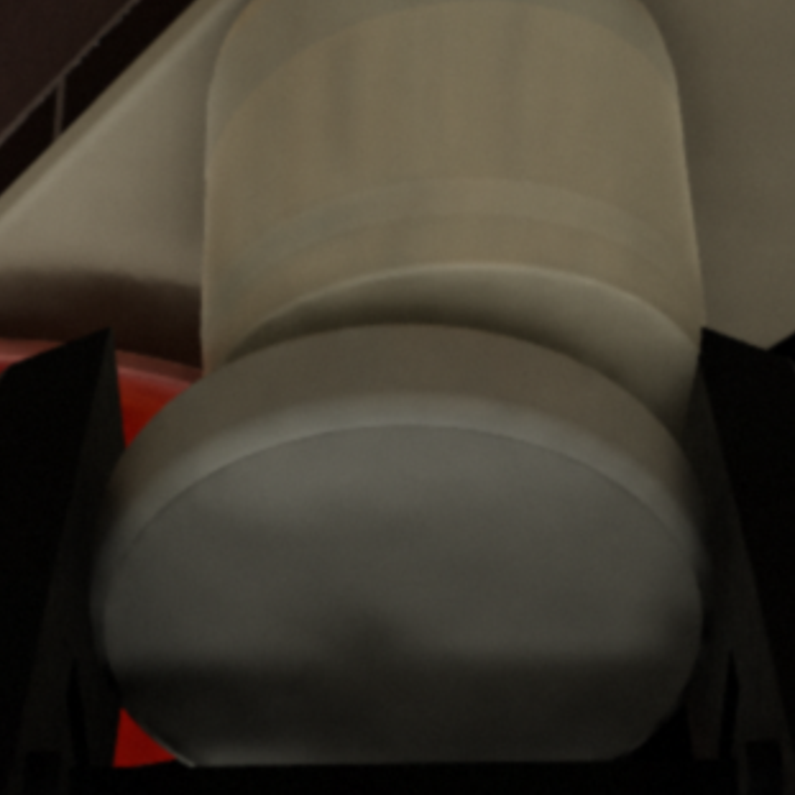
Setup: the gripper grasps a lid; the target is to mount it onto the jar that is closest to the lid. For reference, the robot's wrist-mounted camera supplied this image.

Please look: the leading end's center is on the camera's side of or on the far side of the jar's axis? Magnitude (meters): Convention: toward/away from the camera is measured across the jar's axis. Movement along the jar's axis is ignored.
far side, 0.0004 m
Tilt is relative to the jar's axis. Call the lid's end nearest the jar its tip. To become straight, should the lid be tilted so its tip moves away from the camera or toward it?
It should be tilted so its tip moves toward the camera.
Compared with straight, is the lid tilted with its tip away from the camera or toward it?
It's tilted with its tip away from the camera.
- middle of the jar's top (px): (457, 422)
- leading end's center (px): (403, 551)
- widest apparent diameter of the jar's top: 507 px
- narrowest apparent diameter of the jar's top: 275 px
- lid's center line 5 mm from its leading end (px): (404, 601)
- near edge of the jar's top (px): (455, 266)
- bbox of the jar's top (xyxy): [206, 270, 712, 546]
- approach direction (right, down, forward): [-0.04, -0.84, 0.55]
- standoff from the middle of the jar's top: 0.0109 m
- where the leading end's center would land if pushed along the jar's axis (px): (399, 427)
